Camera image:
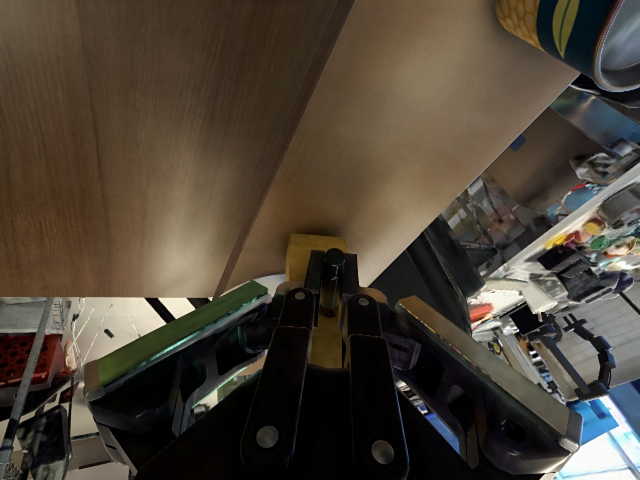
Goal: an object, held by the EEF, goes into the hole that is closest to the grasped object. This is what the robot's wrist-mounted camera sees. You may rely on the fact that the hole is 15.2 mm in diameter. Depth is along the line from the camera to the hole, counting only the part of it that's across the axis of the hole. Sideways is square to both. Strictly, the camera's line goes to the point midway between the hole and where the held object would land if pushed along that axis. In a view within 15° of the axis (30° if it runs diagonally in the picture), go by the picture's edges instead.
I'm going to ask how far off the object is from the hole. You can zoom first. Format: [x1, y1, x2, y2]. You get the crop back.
[300, 240, 400, 340]
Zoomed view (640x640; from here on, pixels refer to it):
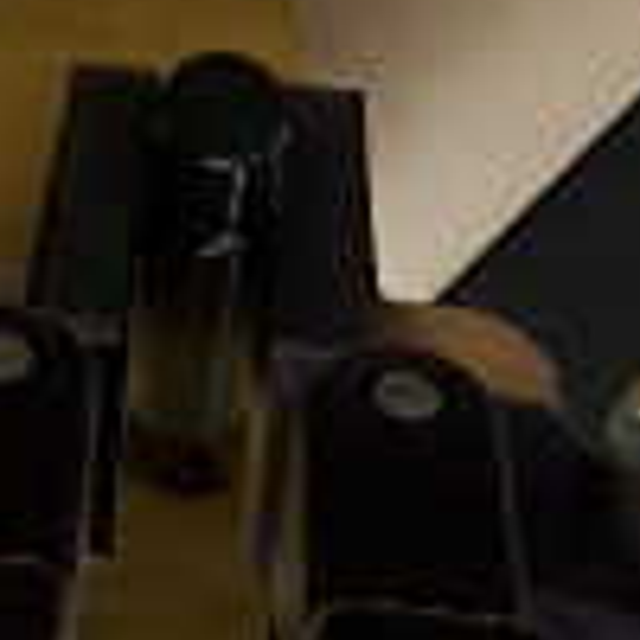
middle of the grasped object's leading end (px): (189, 383)
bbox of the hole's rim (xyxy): [104, 352, 260, 498]
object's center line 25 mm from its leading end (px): (202, 273)
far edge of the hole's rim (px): (209, 359)
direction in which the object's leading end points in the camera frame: [-0.02, 0.53, 0.85]
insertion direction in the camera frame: [-0.18, 0.64, 0.75]
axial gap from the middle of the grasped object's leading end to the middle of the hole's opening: 2.6 mm
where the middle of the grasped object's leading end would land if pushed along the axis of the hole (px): (183, 396)

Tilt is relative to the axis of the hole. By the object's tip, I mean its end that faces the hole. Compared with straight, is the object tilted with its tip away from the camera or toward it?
It's tilted with its tip away from the camera.

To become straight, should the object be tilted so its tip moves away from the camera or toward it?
It should be tilted so its tip moves toward the camera.

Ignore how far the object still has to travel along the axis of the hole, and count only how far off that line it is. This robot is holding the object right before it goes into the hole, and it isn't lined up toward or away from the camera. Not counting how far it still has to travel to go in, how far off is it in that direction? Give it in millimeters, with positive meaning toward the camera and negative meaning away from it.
-2.7 mm

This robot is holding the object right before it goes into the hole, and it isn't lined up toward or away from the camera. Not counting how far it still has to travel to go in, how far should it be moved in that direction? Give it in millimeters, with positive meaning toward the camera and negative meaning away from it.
+2.7 mm
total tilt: 13 deg
